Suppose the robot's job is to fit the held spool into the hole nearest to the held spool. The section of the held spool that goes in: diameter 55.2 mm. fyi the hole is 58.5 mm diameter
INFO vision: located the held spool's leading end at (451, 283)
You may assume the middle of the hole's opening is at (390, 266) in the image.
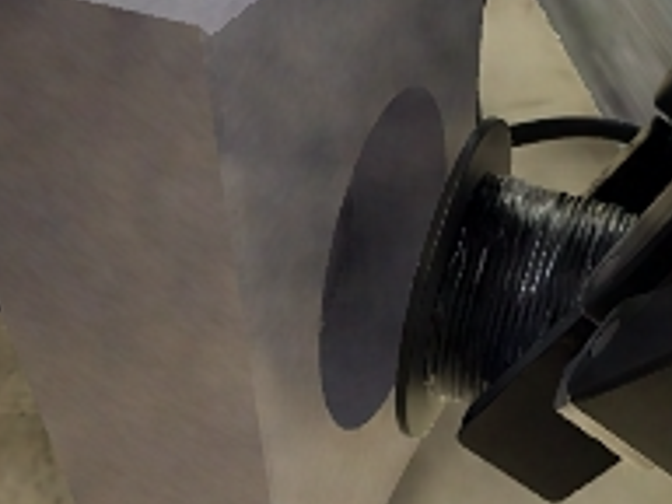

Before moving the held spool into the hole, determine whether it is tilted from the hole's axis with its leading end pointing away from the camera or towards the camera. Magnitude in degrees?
towards, 2°
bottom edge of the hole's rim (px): (354, 430)
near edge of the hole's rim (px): (329, 250)
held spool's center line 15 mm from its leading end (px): (535, 308)
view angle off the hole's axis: 73°
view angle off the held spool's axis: 79°
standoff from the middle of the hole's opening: 11.1 mm
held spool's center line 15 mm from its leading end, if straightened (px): (535, 304)
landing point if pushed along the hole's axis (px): (390, 267)
